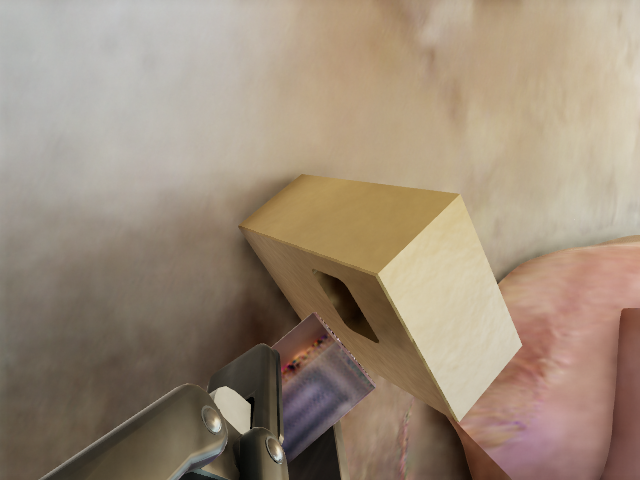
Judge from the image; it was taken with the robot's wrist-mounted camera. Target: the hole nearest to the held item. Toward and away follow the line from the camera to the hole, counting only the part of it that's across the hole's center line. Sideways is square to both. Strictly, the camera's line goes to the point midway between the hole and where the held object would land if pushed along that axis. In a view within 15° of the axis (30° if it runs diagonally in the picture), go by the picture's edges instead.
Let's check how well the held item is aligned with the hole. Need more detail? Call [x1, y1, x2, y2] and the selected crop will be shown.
[230, 250, 460, 480]
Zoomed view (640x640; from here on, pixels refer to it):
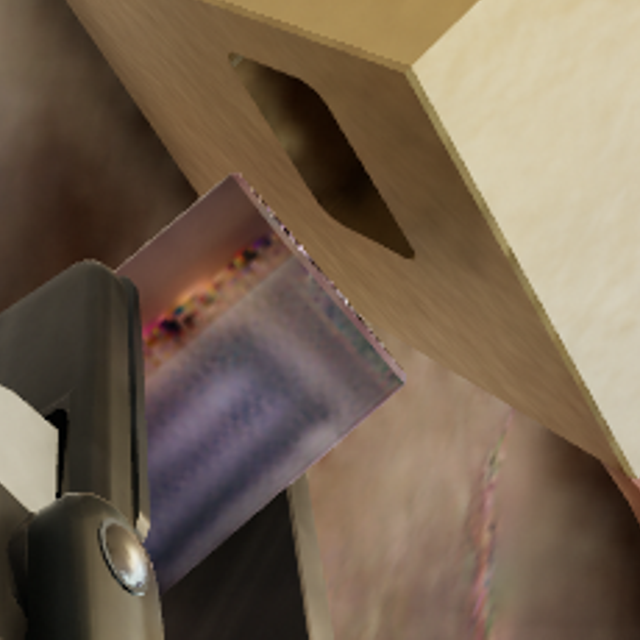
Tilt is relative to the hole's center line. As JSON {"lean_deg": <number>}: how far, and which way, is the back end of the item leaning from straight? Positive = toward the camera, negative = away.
{"lean_deg": -15}
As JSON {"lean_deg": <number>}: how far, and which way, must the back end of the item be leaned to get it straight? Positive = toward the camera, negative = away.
{"lean_deg": 15}
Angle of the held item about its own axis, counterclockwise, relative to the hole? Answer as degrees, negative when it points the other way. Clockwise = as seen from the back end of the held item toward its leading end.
3
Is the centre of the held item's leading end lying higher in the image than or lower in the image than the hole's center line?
Lower
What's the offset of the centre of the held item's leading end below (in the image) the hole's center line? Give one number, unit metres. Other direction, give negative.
0.0089
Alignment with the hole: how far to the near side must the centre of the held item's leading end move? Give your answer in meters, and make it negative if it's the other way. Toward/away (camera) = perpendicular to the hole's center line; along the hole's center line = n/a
-0.0007
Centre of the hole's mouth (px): (321, 156)
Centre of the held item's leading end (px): (322, 273)
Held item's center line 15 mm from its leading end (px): (213, 366)
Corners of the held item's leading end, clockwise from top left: (228, 160), (354, 308), (418, 389), (284, 231)
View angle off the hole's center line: 73°
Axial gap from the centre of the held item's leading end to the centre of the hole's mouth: 0.0091 m
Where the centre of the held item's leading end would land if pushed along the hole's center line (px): (380, 214)
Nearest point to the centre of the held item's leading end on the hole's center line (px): (262, 213)
